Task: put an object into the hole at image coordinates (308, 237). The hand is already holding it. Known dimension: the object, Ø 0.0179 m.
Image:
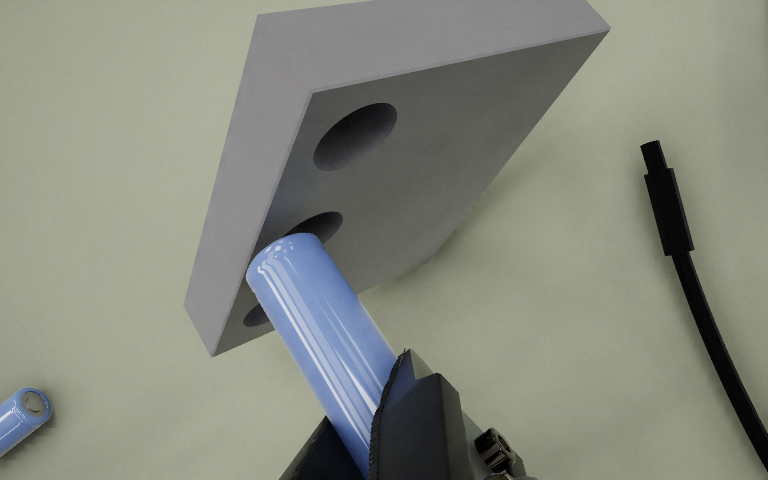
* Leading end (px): (281, 256)
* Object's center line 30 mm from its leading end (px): (353, 371)
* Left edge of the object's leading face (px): (245, 279)
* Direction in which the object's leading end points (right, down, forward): [-0.54, -0.76, 0.37]
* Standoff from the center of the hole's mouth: 5.8 mm
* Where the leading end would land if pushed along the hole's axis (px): (268, 236)
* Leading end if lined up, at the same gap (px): (320, 256)
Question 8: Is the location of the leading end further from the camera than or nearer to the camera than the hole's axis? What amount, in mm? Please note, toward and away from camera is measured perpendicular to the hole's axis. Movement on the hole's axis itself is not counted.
Nearer, 12.9 mm
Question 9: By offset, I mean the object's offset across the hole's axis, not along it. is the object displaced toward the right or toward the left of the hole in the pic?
toward the left
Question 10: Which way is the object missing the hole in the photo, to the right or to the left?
It's missing it to the left.
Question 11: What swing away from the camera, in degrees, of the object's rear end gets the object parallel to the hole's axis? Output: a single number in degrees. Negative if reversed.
+4
